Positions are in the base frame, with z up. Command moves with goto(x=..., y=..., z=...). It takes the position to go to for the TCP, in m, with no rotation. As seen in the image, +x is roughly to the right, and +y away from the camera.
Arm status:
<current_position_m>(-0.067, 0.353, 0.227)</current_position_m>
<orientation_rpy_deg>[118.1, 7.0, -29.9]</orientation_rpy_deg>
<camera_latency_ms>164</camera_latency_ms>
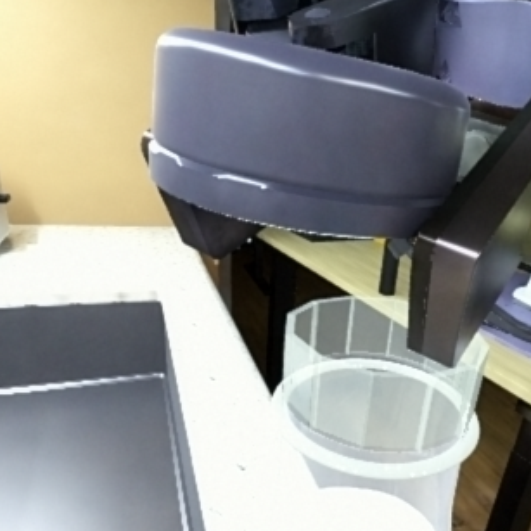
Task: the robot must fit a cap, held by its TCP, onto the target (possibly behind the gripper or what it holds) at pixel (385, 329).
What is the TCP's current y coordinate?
0.353
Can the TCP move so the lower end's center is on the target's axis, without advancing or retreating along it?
goto(x=-0.053, y=0.361, z=0.227)
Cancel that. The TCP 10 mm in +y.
goto(x=-0.067, y=0.363, z=0.227)
